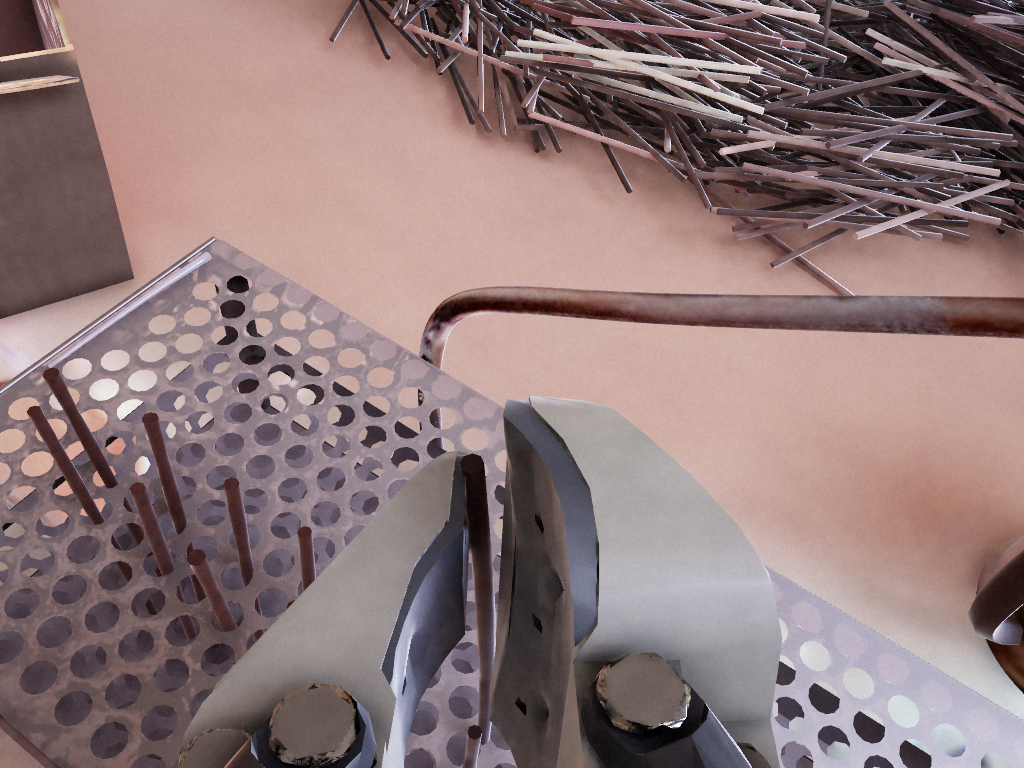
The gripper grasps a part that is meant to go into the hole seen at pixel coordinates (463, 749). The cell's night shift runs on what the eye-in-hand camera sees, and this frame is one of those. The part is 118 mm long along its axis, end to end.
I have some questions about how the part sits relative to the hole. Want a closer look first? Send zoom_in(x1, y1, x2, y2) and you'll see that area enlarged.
zoom_in(400, 638, 530, 768)
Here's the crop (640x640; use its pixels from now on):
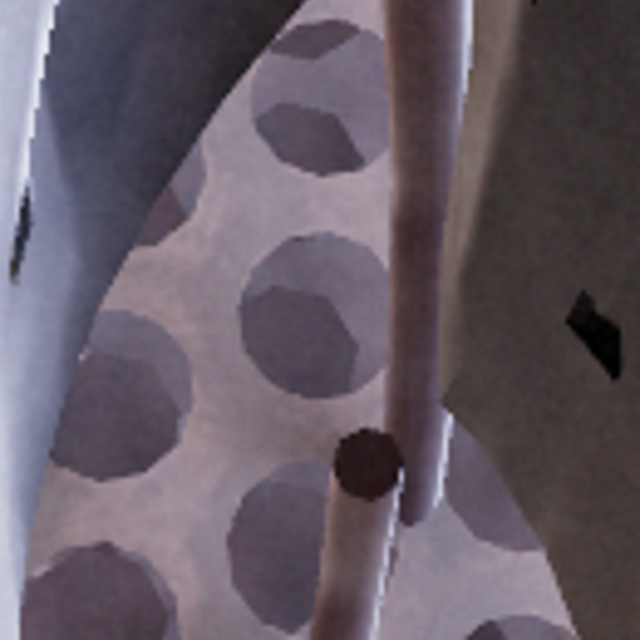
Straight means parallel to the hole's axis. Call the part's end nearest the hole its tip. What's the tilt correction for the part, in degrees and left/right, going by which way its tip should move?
5° left
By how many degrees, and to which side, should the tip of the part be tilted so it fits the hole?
5° to the left
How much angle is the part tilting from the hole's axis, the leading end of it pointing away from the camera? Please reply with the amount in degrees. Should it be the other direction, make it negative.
1
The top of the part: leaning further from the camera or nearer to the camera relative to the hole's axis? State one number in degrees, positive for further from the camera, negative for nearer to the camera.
-1
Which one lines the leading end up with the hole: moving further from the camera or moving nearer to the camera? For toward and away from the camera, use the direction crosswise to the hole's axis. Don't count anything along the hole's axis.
nearer
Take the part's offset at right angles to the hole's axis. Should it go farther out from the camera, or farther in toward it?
Farther in toward the camera, 3.1 mm.
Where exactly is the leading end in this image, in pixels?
(410, 495)
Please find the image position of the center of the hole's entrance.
(312, 547)
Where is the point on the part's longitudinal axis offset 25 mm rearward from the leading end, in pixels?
(403, 321)
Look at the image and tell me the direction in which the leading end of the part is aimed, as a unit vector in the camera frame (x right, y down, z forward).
[-0.01, 0.61, 0.79]
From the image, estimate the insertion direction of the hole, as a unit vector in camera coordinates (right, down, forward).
[-0.10, 0.62, 0.78]
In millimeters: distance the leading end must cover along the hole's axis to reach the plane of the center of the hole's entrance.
1.1 mm
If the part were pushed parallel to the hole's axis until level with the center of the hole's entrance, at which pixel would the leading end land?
(408, 502)
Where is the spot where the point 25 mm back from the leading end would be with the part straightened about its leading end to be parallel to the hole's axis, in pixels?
(455, 318)
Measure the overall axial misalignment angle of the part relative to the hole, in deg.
5
